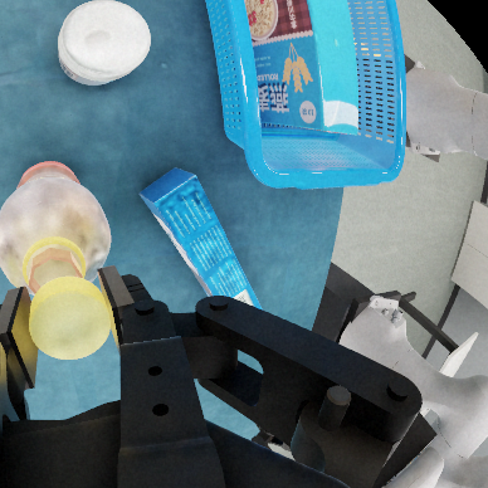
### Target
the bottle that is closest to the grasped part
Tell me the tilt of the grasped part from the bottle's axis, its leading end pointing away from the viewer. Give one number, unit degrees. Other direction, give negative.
3
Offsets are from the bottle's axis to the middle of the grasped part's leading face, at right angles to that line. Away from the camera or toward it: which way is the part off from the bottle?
away
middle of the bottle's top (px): (55, 281)
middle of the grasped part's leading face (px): (68, 309)
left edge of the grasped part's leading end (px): (31, 314)
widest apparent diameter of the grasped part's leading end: 75 px
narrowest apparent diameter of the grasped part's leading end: 65 px
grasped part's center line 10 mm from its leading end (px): (69, 323)
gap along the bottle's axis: 19.1 mm
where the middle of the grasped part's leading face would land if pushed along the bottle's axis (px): (64, 286)
